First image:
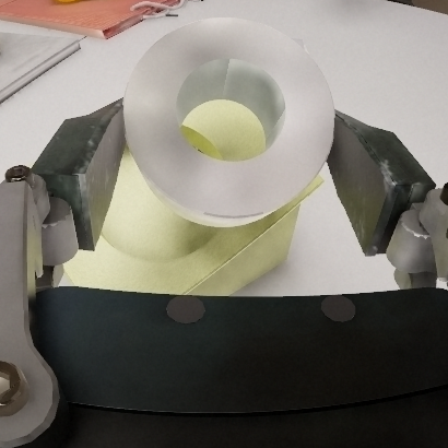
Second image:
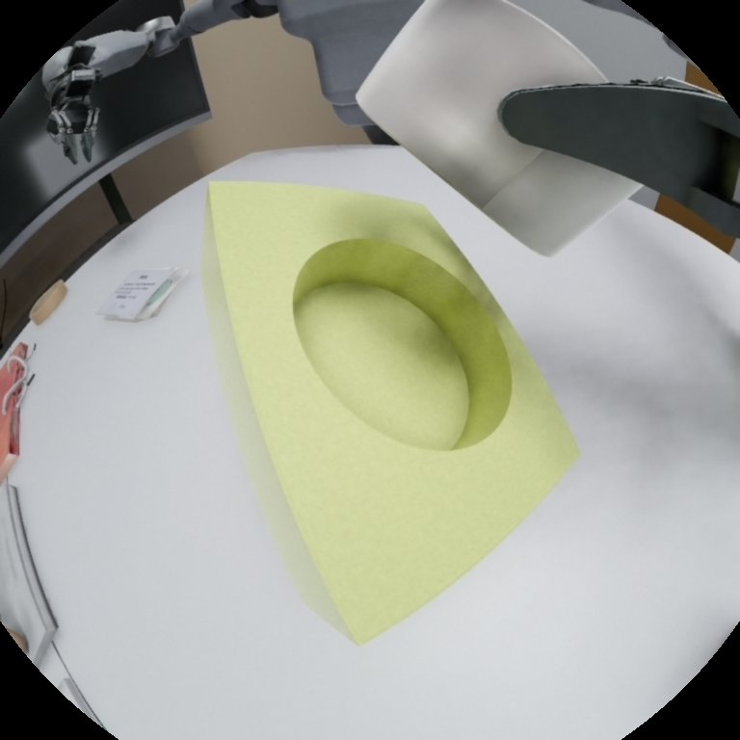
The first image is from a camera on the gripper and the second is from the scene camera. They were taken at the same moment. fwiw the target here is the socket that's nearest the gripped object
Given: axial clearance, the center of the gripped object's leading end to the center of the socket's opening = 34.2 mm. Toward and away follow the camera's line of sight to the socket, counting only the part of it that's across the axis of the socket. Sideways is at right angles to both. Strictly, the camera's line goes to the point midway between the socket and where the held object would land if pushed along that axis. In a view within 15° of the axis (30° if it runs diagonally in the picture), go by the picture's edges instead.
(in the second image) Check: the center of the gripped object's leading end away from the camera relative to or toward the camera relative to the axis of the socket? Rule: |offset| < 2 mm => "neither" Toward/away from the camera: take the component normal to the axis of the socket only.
away
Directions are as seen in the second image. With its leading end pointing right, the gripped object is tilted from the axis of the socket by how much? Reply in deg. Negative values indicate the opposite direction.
-6
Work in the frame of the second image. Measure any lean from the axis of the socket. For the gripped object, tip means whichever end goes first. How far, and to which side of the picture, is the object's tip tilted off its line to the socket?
6° to the left
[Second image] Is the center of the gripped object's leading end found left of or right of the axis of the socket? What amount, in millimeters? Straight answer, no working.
left, 15.5 mm
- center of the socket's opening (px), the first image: [157, 187]
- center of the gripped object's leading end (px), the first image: [222, 140]
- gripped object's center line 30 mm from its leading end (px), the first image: [230, 110]
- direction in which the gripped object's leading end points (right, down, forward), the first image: [-0.03, 0.30, 0.95]
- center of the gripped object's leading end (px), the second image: [466, 163]
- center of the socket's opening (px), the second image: [420, 324]
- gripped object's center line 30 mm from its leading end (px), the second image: [544, 83]
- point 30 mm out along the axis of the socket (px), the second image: [499, 236]
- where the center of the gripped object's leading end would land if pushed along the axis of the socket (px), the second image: [401, 255]
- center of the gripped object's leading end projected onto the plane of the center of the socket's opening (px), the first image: [215, 170]
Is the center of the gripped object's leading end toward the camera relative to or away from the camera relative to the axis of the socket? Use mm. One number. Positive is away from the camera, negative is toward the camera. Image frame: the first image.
+8.9
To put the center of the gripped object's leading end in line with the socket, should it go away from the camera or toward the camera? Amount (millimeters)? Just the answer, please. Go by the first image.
toward, 8.9 mm
